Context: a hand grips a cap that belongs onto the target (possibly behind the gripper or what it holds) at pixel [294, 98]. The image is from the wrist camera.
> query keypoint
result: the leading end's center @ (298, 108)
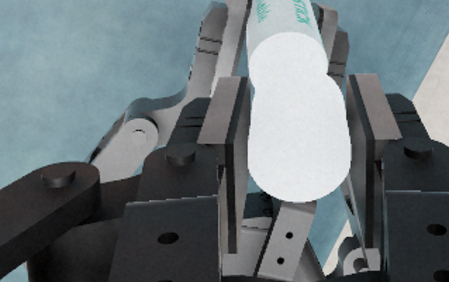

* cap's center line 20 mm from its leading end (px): (299, 148)
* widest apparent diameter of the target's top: 76 px
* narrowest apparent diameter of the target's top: 64 px
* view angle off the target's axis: 32°
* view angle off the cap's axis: 27°
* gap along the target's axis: 8 mm
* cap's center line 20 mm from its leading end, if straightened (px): (307, 156)
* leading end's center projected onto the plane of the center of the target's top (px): (295, 92)
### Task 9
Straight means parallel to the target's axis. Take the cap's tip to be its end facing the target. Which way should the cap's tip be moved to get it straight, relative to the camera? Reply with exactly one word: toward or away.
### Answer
toward
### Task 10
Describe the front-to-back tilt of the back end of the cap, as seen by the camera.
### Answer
Leaning toward the camera
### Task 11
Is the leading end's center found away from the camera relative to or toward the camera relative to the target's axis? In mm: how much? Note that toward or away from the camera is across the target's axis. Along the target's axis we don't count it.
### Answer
toward, 2 mm
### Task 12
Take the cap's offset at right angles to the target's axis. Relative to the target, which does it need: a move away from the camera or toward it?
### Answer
away
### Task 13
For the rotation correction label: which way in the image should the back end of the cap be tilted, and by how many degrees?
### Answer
Right, 4°
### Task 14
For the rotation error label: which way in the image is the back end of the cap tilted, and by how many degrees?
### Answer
Left, 4°
